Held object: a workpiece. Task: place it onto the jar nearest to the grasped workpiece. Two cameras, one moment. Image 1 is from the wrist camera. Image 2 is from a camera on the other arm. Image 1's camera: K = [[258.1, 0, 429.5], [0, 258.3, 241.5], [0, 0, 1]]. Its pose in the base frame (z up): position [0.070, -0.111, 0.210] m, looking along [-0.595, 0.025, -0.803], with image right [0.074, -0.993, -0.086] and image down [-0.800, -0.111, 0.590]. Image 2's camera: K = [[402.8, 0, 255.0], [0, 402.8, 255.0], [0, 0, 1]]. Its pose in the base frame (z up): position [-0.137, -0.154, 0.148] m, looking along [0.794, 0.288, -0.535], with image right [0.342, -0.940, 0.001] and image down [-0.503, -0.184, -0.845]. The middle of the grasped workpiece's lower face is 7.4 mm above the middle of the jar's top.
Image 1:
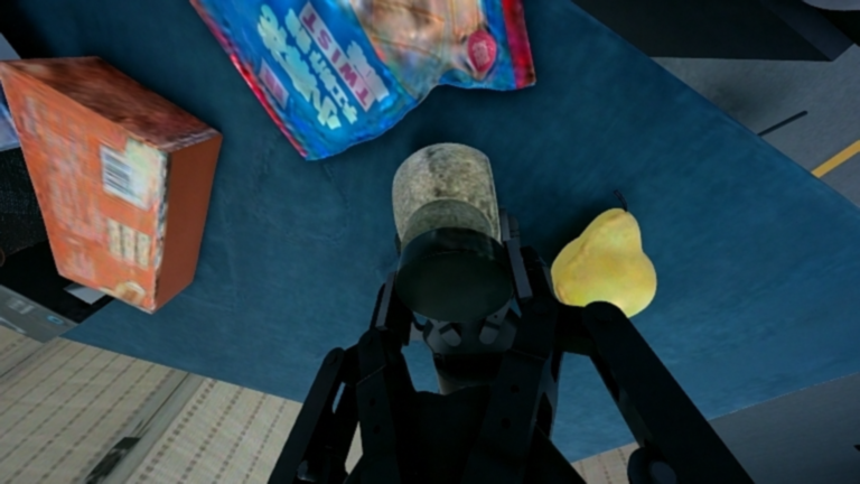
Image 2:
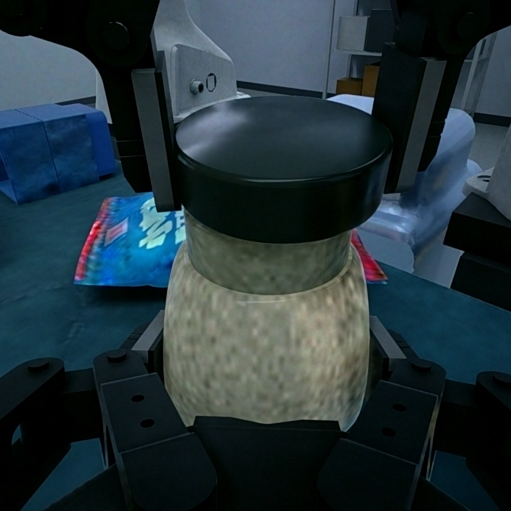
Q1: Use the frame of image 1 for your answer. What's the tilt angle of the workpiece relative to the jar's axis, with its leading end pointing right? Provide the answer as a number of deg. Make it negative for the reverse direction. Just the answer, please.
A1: -1
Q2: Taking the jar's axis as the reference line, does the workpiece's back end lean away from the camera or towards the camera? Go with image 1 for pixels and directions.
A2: away
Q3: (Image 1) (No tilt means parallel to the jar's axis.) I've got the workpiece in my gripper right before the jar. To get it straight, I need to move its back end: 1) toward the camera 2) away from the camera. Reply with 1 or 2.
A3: 1
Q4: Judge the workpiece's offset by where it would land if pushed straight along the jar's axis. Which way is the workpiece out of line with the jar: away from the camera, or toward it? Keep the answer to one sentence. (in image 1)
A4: It is out of line away from the camera.
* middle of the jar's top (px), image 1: (446, 254)
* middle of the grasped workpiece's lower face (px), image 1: (453, 266)
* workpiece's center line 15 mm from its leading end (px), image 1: (453, 288)
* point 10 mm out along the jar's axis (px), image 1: (446, 265)
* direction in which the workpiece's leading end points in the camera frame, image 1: [0.07, -0.68, 0.73]
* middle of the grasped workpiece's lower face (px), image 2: (279, 185)
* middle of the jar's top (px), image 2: (268, 202)
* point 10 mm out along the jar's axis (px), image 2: (269, 172)
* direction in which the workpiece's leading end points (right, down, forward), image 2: [0.01, 0.78, 0.63]
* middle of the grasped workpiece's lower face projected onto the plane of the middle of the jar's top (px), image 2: (278, 207)
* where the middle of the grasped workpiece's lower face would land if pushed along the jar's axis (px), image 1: (453, 258)
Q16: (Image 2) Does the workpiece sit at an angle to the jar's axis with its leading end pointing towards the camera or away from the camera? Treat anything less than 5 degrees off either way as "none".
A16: away
